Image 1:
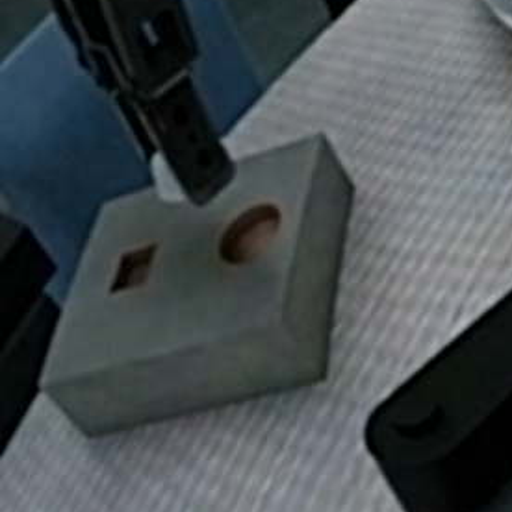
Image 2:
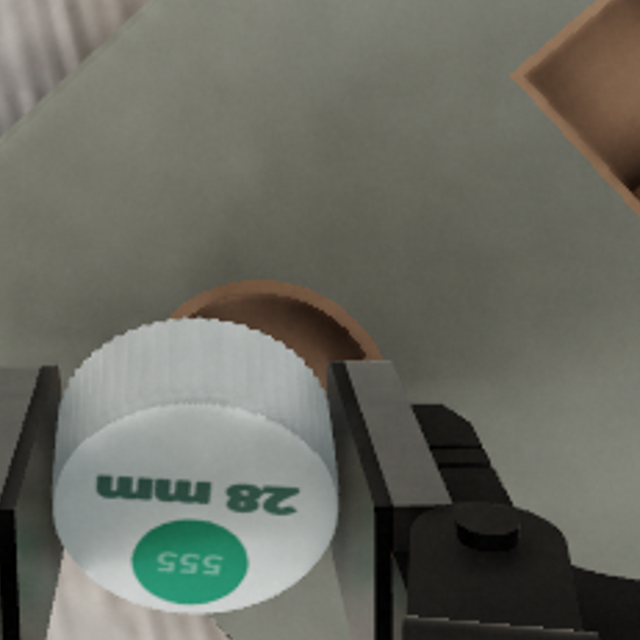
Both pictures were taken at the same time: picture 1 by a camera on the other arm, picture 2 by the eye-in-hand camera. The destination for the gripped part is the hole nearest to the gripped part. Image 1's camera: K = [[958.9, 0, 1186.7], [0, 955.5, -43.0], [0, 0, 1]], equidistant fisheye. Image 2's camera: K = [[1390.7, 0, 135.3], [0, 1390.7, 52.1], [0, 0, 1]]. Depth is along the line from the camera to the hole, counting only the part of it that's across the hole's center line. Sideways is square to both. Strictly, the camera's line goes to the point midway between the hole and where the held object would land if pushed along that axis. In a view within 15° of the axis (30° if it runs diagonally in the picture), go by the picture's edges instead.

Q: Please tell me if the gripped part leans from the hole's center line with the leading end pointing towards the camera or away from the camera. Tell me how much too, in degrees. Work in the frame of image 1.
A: Towards, 10 degrees

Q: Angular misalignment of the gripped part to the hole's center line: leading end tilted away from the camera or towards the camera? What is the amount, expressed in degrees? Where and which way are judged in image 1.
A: Towards, 10 degrees

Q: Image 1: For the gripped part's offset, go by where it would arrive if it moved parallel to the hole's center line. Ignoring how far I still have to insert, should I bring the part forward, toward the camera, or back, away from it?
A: I should bring it back.

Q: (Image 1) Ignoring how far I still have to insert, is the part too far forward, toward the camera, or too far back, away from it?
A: It's too far forward.

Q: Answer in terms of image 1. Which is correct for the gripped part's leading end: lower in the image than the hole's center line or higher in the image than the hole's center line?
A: Lower

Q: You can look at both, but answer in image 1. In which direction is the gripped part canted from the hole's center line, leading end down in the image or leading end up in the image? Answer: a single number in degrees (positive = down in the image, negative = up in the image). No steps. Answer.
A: 20

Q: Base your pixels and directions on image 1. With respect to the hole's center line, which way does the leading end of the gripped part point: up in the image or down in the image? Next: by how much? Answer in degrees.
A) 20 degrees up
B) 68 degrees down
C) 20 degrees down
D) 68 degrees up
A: C
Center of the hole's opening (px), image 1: [249, 232]
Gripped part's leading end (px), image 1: [196, 185]
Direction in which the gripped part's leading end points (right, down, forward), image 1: [0.03, 0.99, 0.16]
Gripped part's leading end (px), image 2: [194, 427]
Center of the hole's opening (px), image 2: [262, 408]
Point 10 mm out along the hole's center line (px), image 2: [258, 435]
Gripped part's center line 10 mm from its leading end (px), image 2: [195, 492]
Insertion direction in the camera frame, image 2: [0.15, -0.09, 0.99]
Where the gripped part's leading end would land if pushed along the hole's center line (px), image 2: [218, 343]
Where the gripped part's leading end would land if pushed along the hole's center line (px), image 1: [241, 253]
